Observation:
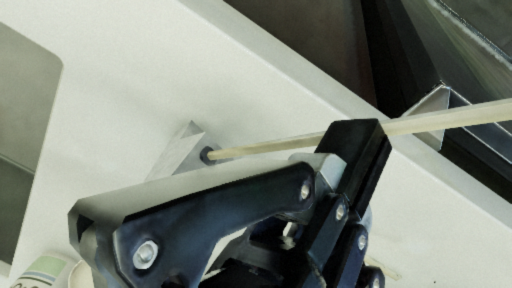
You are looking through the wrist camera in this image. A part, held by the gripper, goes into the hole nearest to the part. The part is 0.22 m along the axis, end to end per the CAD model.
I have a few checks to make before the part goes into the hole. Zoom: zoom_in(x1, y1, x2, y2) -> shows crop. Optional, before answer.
zoom_in(170, 100, 270, 200)
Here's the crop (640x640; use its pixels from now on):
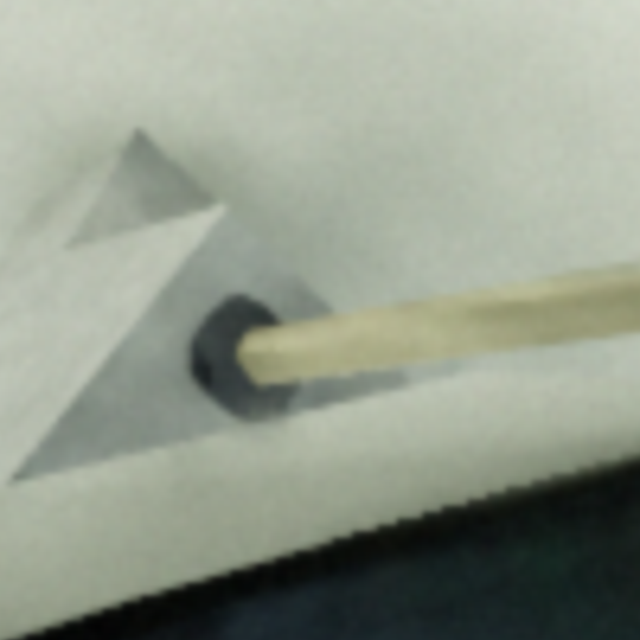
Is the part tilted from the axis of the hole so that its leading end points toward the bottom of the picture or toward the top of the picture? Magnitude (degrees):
0°
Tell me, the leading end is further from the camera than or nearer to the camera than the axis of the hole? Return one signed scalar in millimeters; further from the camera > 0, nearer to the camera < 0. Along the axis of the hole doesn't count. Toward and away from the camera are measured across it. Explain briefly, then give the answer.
Leading end at (258, 357), hole at (248, 359)
Gap along the axis ≈ 2.4 mm
Pushed straight in, it lands at (247, 359)
Its miss has a component of 1.7 px nearer to the camera
Scale that way ≈ 9.93 px/mm
Offset = 1.7 / 9.93 = 0.2 mm
So: -0.2
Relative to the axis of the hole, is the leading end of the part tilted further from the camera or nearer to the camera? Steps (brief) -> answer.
Leading end at (258, 357)
30 mm back along its center line: (508, 319)
If it were straight, that would be at (426, 332)
The difference has a component of 91.1 px further from the camera
At about 10.56 px/mm, that's 91.1 / 10.56 = 8.6 mm
Its tail end leans asin(8.6 / 30) = 17° that way, so its leading end points nearer to the camera
So: Nearer
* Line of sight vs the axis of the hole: 26°
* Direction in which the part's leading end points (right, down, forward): [-0.76, 0.13, 0.63]
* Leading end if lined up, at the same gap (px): (260, 357)
